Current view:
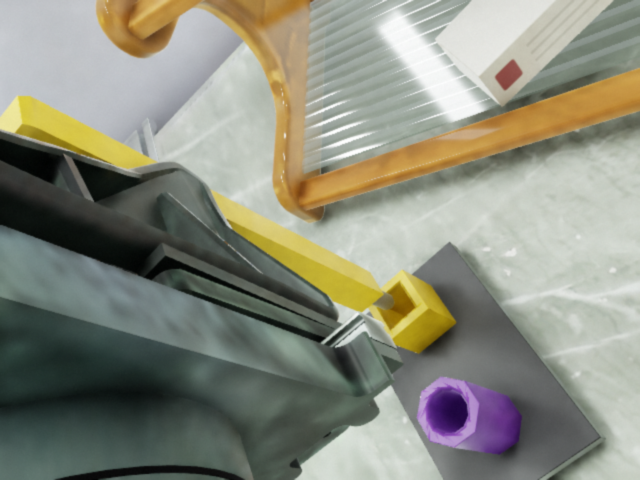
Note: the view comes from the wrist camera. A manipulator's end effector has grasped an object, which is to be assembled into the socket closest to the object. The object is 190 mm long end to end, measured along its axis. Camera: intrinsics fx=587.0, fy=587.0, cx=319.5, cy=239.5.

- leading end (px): x=389, y=303
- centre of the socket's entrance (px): x=395, y=305
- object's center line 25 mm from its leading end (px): x=362, y=290
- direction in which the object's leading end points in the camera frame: [0.58, 0.31, 0.75]
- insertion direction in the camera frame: [0.61, 0.32, 0.73]
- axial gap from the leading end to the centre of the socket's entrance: 1.2 mm
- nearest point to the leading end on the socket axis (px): x=393, y=304
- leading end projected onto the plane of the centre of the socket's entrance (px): x=390, y=303
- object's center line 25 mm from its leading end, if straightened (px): x=361, y=289
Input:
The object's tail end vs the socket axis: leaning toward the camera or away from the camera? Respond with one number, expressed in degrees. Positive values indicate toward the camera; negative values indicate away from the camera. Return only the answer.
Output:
2
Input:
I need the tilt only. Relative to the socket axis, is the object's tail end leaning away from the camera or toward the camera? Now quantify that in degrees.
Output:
2 degrees toward
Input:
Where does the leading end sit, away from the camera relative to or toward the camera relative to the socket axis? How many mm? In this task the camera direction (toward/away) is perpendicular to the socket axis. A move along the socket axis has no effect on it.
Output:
2.6 mm away
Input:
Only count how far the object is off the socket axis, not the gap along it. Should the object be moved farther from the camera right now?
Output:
No
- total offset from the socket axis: 2.6 mm
